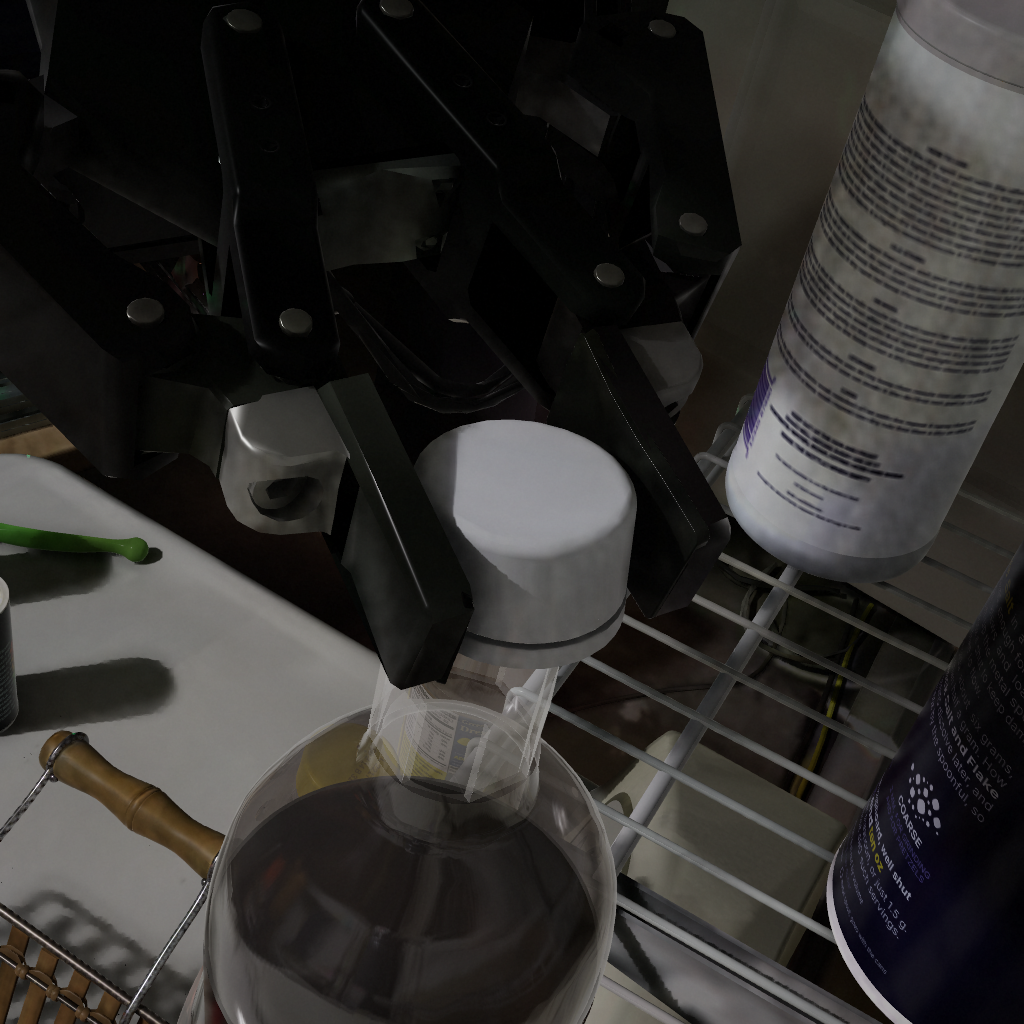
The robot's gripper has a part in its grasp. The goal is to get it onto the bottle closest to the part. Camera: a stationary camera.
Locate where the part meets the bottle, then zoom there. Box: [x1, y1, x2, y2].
[300, 380, 750, 830]
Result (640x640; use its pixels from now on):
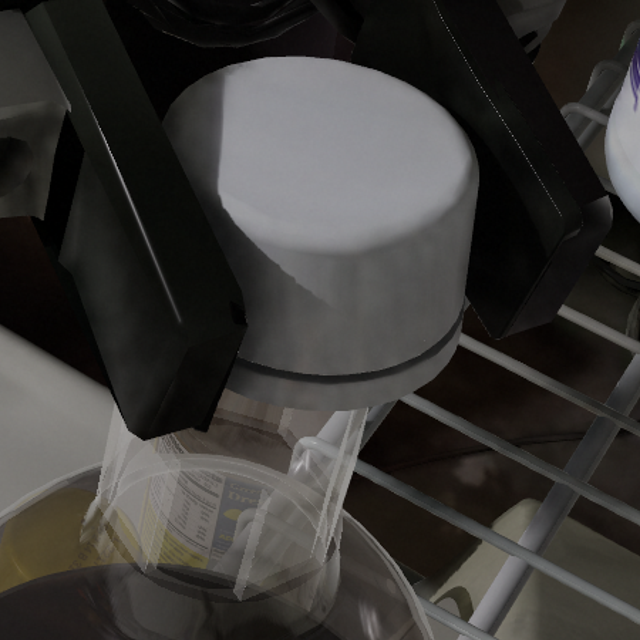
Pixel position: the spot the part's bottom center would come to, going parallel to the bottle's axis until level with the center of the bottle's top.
(285, 371)
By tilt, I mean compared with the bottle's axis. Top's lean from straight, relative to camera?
5° away from the camera.
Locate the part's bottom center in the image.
(303, 304)
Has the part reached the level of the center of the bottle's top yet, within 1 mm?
no
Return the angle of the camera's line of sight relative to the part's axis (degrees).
51
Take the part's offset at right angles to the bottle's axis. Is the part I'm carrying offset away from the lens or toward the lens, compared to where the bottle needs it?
It's offset away from the lens.
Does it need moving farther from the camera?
No.
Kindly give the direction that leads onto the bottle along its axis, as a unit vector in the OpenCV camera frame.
[-0.18, 0.73, 0.66]
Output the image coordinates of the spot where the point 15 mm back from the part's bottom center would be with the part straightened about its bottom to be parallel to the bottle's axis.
(331, 195)
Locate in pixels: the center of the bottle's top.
(246, 391)
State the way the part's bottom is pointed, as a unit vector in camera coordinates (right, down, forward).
[-0.10, 0.80, 0.59]
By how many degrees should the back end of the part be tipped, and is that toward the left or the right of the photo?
5°, toward the right.
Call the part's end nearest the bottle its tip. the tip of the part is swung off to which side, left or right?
right
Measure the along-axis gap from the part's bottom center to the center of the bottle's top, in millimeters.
9.9
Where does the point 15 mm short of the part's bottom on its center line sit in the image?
(319, 184)
